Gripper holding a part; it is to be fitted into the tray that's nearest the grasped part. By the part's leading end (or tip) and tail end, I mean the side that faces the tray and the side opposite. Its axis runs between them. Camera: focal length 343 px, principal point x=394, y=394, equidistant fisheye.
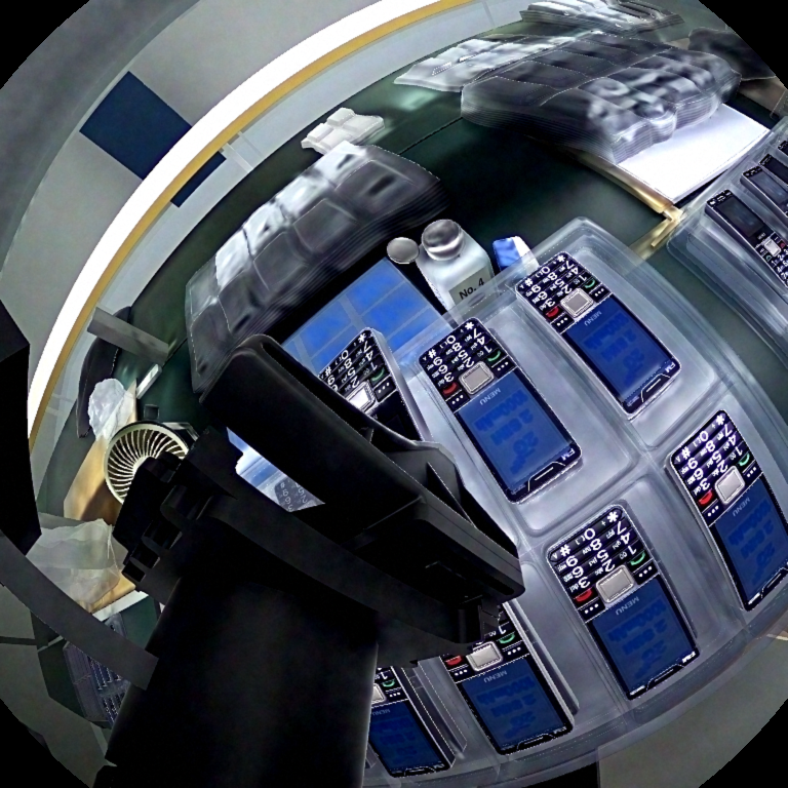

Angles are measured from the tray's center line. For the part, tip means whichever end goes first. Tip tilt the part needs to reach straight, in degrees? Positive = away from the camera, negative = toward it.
+11°
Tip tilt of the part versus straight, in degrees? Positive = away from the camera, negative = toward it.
-11°
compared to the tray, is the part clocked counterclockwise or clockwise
clockwise
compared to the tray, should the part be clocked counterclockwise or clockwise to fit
counterclockwise
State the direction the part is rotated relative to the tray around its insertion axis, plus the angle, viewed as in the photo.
clockwise, 4°
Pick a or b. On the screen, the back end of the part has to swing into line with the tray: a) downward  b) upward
b
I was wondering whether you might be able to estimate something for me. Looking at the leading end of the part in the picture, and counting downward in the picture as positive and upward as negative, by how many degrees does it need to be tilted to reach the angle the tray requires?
+6°
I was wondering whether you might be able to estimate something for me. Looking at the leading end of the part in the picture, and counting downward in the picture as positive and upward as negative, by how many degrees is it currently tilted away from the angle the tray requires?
-6°
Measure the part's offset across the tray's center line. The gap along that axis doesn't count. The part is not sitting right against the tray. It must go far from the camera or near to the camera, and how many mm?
Near to the camera, by 6.5 mm.
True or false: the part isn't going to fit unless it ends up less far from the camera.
True
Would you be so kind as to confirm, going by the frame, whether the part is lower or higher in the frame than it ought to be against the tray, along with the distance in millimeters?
Higher, 22.2 mm
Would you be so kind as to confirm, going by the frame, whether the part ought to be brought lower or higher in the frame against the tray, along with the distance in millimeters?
Lower, 22.2 mm
